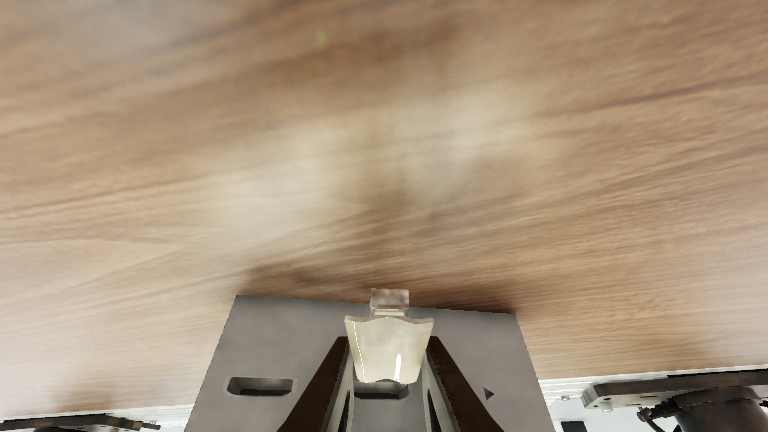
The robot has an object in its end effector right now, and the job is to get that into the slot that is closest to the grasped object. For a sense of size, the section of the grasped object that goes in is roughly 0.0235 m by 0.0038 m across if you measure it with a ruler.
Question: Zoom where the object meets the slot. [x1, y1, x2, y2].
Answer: [300, 252, 480, 432]
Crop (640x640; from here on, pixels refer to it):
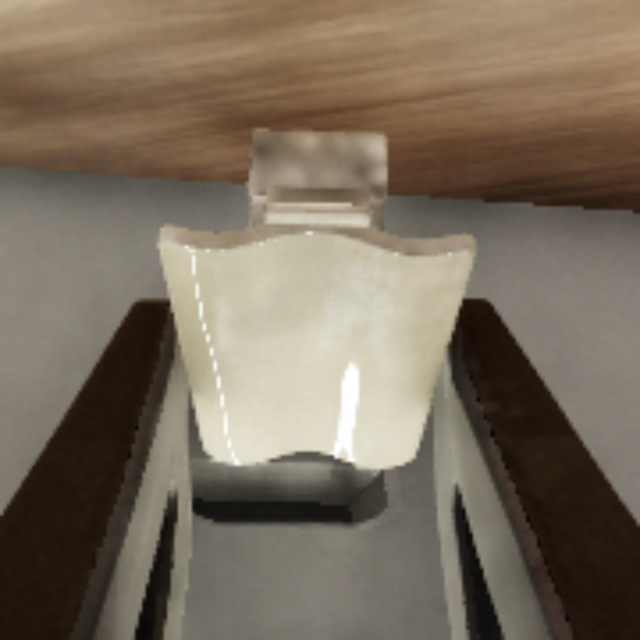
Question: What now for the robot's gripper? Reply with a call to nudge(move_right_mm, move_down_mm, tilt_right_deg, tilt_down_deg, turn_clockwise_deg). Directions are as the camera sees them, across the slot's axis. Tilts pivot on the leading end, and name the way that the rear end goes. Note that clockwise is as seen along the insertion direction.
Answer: nudge(0.2, 0.0, 9, 1, -2)
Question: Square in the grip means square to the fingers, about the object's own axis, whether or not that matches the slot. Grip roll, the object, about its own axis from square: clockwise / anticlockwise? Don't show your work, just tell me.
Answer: clockwise
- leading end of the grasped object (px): [309, 452]
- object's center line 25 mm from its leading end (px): [312, 376]
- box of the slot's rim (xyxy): [180, 459, 386, 524]
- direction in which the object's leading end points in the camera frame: [0.00, 0.71, 0.71]
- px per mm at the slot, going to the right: 7.8
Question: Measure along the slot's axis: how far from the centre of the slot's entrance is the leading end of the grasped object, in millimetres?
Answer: Can't tell exactly from nearly end-on: probably 9 to 25 mm. A look from the side would settle it.
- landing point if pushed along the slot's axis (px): [283, 492]
